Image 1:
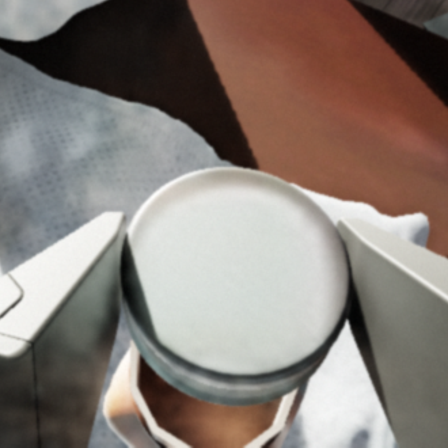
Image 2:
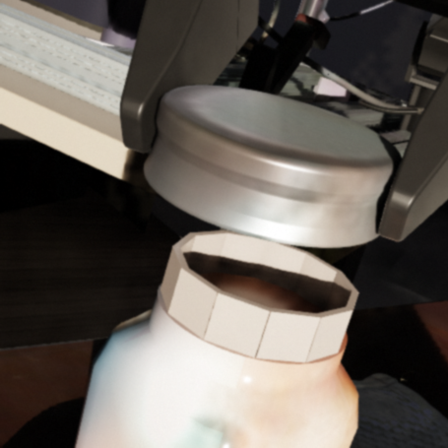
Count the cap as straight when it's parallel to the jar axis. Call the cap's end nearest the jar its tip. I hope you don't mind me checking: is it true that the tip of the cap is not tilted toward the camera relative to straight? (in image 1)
No

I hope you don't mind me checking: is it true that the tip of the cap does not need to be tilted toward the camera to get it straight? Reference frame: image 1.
Yes

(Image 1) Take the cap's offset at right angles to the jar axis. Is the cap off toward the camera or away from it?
away

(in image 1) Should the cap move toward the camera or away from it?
toward

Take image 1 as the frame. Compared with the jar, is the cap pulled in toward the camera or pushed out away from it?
Pushed out
